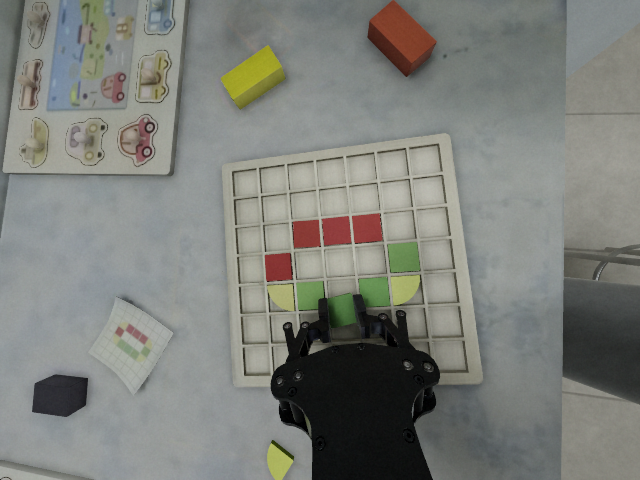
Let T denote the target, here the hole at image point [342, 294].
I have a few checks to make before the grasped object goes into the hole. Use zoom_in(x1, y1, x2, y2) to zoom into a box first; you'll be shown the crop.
zoom_in(290, 270, 400, 380)
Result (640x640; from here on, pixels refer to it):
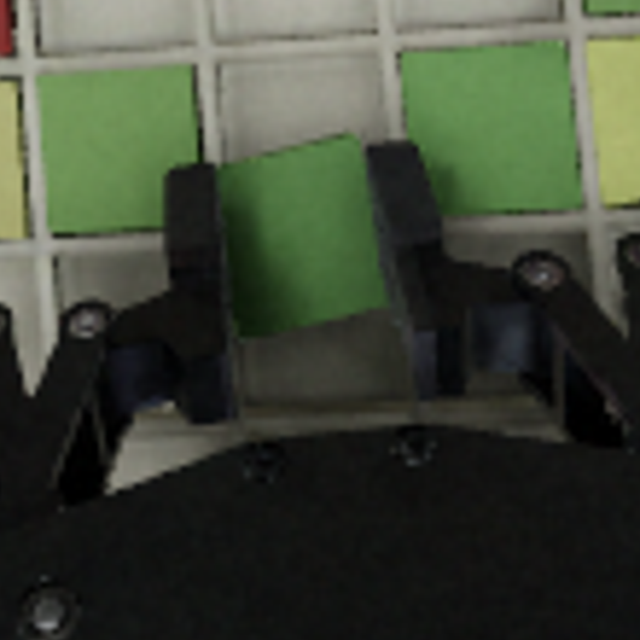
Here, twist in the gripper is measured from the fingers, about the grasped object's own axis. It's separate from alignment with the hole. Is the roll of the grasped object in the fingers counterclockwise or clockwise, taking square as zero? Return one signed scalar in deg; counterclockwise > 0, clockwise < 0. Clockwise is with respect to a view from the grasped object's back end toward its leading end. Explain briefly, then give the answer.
Across its leading end, its midline runs from [217, 251] to [377, 211]
Square in the fingers, that would run from [215, 240] to [379, 222]
So it's rolled about 8° counterclockwise
So: 8
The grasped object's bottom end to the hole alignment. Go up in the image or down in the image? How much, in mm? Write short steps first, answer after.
Leading end at [297, 231], hole at [303, 141]
Gap along the axis ≈ 3.2 mm
Pushed straight in, it lands at [297, 225]
Its miss has a component of 84.0 px down in the image
Scale that way ≈ 6.35 px/mm
Offset = 84.0 / 6.35 = 13.2 mm
So: up, 13.2 mm
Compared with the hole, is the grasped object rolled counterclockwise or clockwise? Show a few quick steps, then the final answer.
Across its leading end, its midline runs from [217, 251] to [377, 211]
Matched to the hole, that would run from [215, 237] to [379, 225]
So it's rolled about 10° counterclockwise
So: counterclockwise
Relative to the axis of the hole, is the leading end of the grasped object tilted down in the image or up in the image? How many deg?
Can't tell exactly from this view: probably between 13° up and 23° down. I'd look again from closer, or from another side.
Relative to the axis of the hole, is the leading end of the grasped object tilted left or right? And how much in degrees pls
Hard to tell from this view: probably between 14° left and 23° right. A closer look or another angle would help.
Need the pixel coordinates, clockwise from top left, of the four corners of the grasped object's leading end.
[197, 170], [355, 129], [399, 294], [238, 334]
